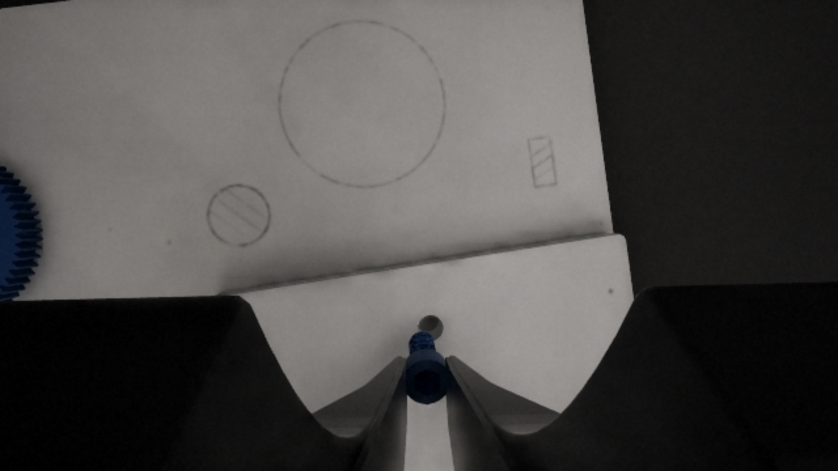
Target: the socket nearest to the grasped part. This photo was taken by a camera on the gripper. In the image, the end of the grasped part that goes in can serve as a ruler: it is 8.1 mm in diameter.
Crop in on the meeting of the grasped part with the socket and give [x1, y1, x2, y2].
[350, 260, 490, 400]
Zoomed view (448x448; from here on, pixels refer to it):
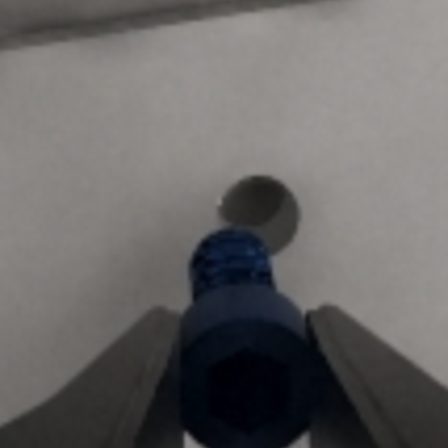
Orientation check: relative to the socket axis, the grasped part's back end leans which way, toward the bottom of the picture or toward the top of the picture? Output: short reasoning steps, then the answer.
Leading end at (229, 264)
20 mm back along its center line: (241, 348)
If it were straight, that would be at (246, 323)
The difference has a component of 25.5 px toward the bottom of the picture
At about 11.27 px/mm, that's 25.5 / 11.27 = 2.3 mm
Its back end leans asin(2.3 / 20) = 7° that way, so its leading end points toward the top of the picture
=> Down
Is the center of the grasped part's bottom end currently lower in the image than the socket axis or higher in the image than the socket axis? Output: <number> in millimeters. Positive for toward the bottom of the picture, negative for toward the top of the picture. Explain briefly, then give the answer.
Leading end at (229, 264), socket at (258, 217)
Gap along the axis ≈ 14.3 mm
Pushed straight in, it lands at (220, 231)
Its miss has a component of 13.4 px toward the bottom of the picture
Scale that way ≈ 8.98 px/mm
Offset = 13.4 / 8.98 = 1.5 mm
=> +1.5
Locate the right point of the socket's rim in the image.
(299, 216)
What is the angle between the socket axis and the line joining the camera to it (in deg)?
14°
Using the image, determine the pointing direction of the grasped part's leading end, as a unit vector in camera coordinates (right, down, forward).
[-0.05, -0.14, 0.99]
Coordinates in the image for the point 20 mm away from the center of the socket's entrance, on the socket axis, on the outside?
(277, 263)
